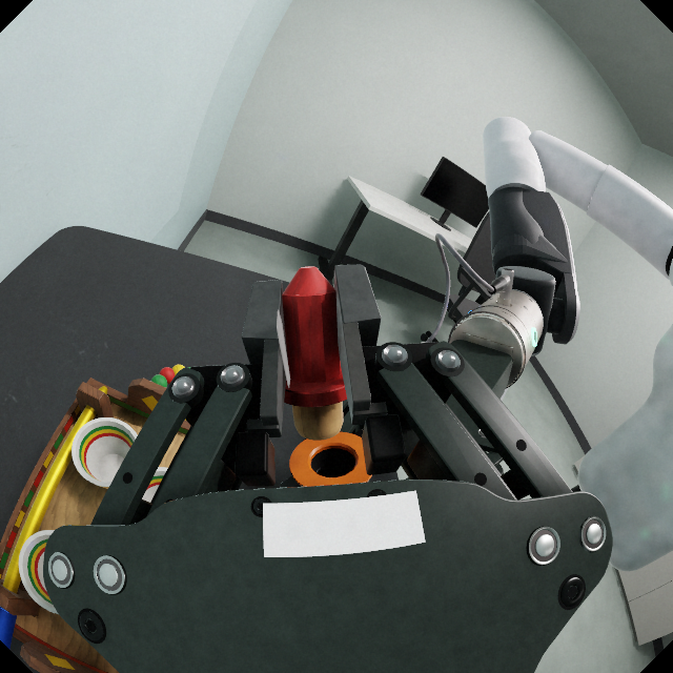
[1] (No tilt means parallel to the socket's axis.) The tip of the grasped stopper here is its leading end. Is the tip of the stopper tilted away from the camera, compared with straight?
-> No
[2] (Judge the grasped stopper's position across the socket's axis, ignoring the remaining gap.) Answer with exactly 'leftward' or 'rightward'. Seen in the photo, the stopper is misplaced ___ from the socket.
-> leftward
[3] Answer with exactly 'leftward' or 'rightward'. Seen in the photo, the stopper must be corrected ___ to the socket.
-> rightward
